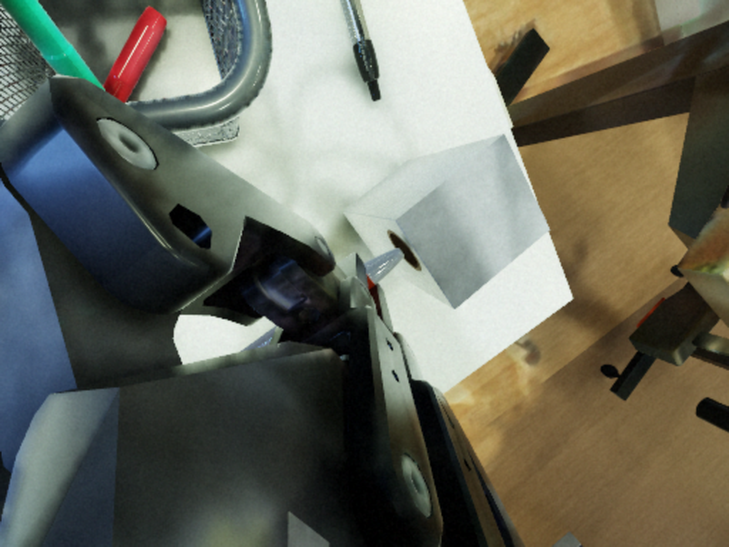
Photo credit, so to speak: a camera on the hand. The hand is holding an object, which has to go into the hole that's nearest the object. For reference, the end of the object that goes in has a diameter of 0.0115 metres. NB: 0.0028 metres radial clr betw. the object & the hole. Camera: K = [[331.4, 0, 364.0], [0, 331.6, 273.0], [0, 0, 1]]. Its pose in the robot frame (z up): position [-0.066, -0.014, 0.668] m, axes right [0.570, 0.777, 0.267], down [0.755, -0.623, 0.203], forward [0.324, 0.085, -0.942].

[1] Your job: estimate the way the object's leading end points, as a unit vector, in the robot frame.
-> [0.00, 0.98, 0.20]

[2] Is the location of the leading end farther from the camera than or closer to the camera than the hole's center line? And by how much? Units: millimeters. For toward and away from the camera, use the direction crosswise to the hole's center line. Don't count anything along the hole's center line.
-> Can't tell exactly from this view: somewhere between 7.0 mm closer and 5.0 mm farther. A closer look or another angle would help.

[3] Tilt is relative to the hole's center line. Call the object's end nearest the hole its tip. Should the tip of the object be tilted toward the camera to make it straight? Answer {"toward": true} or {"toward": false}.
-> {"toward": false}

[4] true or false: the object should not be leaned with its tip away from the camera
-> false

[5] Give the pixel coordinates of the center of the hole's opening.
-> (403, 250)

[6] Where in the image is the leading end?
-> (401, 251)

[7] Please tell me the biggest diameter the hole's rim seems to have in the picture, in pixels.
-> 43

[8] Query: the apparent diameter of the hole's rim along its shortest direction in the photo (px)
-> 10

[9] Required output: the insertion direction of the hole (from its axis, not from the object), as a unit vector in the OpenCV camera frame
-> [0.78, -0.62, 0.09]

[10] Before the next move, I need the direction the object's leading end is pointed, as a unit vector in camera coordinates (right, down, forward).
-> [0.81, -0.57, -0.11]

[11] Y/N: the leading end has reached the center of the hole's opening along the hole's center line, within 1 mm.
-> yes

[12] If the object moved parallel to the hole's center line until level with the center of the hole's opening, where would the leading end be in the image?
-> (403, 250)

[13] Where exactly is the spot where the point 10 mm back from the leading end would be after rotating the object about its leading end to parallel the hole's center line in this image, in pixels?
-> (382, 267)
